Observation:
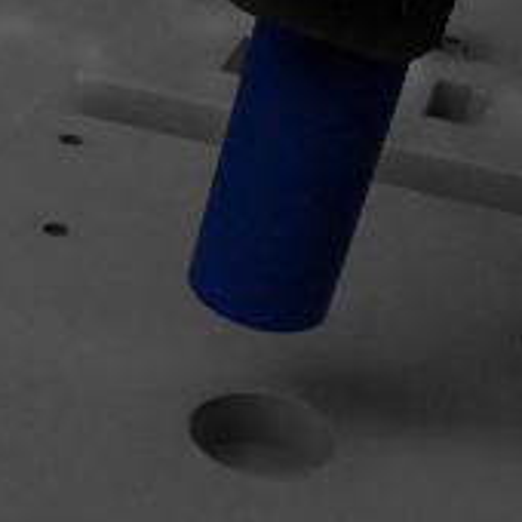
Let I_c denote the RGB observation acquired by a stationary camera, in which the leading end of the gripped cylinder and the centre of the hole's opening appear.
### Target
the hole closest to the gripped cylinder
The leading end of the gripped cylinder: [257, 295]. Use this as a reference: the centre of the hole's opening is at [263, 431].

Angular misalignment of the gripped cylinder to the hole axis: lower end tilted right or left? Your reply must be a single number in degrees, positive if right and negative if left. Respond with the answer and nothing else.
-7

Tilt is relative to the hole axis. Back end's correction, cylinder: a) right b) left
b
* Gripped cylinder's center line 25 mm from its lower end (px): [319, 87]
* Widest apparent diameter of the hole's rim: 148 px
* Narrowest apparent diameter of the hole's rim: 80 px
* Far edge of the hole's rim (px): [269, 393]
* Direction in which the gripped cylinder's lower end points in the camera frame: [-0.28, 0.78, 0.56]
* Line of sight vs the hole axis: 57°
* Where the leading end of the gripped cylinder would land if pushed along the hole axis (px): [237, 423]
